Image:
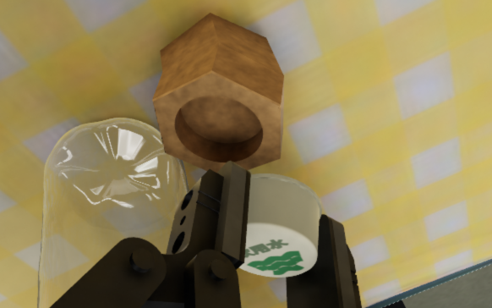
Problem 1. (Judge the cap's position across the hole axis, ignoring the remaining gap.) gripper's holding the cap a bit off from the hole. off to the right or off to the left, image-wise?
to the right
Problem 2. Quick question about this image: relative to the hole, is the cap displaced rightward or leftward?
It's displaced rightward.
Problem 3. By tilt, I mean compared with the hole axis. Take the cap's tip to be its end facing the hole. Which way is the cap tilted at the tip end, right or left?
Right
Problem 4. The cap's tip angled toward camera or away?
toward
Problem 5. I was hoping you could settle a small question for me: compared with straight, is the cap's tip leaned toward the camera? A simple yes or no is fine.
Yes
